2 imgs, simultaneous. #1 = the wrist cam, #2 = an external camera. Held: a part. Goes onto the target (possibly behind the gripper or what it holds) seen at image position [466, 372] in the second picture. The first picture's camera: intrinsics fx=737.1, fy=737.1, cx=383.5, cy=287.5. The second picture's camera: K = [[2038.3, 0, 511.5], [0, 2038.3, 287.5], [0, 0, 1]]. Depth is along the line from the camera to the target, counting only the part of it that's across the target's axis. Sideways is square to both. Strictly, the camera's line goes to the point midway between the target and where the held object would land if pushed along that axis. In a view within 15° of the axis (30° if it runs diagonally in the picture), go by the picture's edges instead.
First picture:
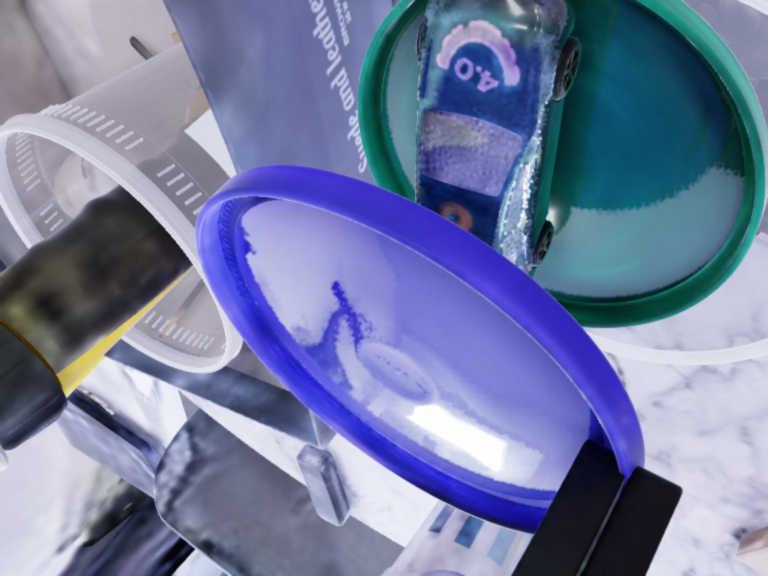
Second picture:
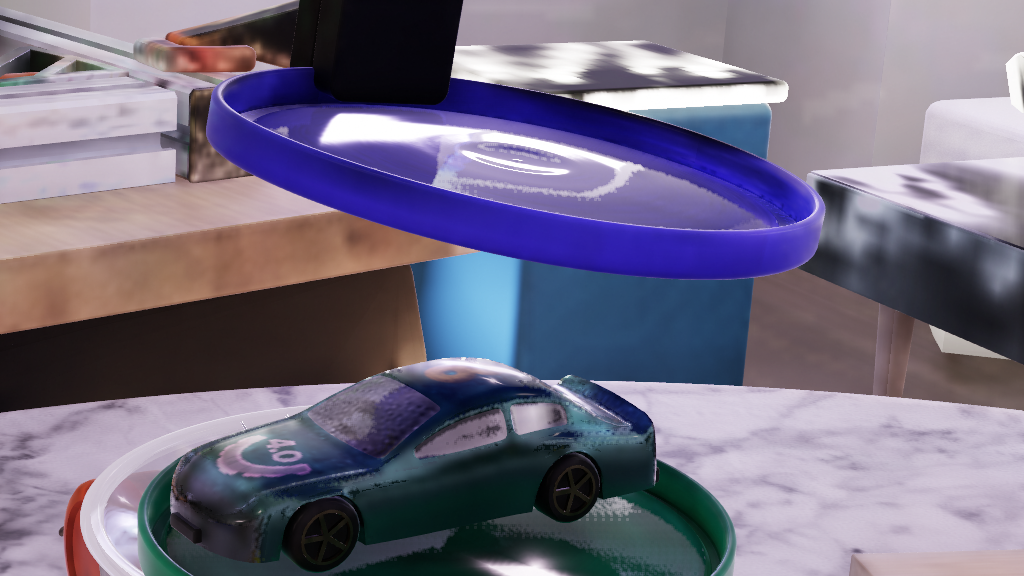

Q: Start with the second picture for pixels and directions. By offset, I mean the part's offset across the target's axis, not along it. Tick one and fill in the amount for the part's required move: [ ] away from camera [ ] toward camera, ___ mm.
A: Toward camera, 9 mm

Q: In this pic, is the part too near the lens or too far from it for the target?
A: Too far

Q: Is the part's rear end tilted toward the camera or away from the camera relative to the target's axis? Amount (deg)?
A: Away, 1°

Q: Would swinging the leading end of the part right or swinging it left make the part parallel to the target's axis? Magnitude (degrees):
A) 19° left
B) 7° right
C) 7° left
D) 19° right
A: B

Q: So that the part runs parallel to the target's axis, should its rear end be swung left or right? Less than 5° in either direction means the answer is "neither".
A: Left

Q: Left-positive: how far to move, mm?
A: 5 mm
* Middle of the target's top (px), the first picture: (451, 225)
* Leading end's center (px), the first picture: (409, 353)
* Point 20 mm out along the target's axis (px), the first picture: (398, 293)
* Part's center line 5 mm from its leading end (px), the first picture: (393, 374)
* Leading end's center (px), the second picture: (511, 188)
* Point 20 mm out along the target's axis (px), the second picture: (475, 234)
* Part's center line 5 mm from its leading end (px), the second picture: (518, 154)
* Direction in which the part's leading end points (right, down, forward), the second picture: [-0.19, 0.95, 0.26]
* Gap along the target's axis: 25 mm
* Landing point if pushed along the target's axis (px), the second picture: (499, 354)
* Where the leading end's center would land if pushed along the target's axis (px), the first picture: (471, 267)
